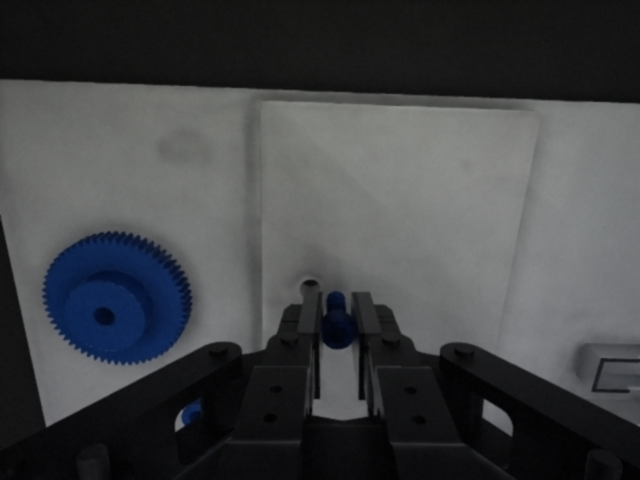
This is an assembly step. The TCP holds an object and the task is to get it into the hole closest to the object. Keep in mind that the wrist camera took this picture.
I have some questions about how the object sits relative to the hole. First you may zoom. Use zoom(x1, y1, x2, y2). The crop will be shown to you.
zoom(290, 250, 390, 350)
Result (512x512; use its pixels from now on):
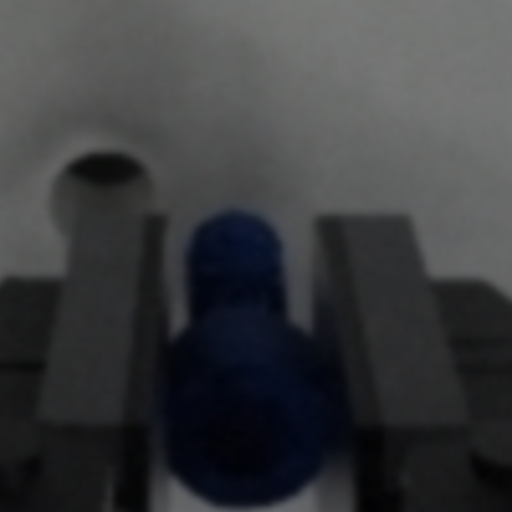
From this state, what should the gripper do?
Shift the object 10.3 mm left and 2.7 mm toward the camera. Then slide it straight in.
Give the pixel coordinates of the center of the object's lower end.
(233, 252)
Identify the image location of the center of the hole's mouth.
(104, 204)
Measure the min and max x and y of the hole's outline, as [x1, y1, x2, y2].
[50, 154, 159, 254]
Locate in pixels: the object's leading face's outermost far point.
(235, 295)
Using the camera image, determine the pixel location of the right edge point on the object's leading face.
(282, 251)
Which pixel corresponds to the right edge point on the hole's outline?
(159, 202)
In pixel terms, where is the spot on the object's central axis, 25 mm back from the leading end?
(245, 426)
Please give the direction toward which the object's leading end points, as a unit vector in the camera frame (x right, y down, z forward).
[0.00, -0.35, 0.94]
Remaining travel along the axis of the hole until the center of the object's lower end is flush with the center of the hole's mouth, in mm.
4.3 mm
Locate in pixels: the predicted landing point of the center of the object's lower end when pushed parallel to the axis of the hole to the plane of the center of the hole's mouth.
(231, 229)
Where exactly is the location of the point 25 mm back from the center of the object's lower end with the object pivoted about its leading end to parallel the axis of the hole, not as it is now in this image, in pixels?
(251, 416)
